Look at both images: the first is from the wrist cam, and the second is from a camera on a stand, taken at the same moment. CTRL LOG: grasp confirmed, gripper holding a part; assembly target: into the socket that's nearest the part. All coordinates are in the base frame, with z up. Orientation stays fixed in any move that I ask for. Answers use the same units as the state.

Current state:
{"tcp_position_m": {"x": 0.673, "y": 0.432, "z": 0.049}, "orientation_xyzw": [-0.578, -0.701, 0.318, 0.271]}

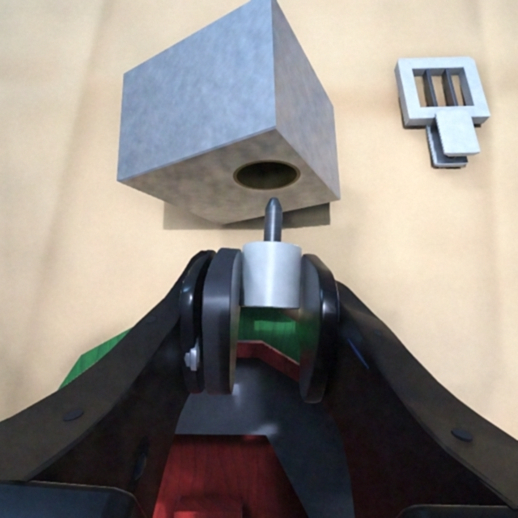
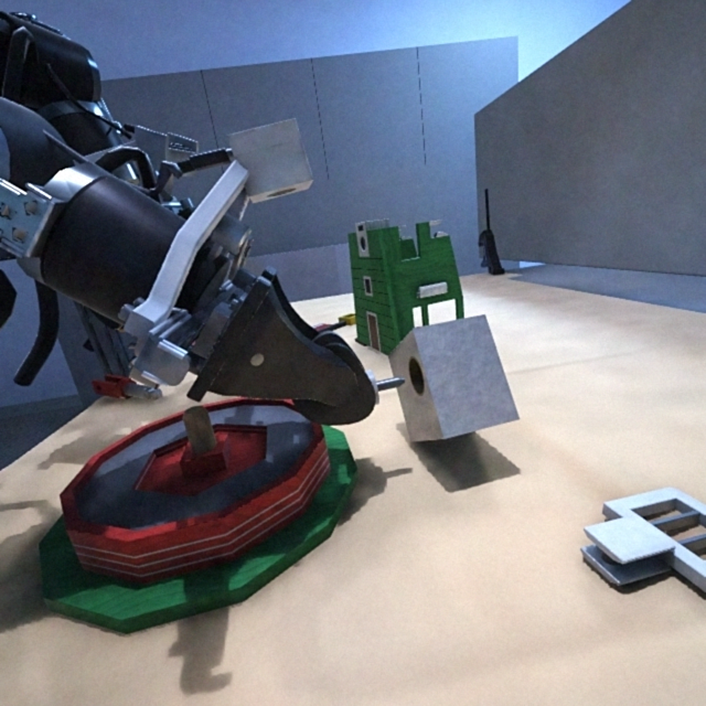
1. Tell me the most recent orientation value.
[-0.578, -0.701, 0.318, 0.271]

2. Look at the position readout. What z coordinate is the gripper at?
0.049
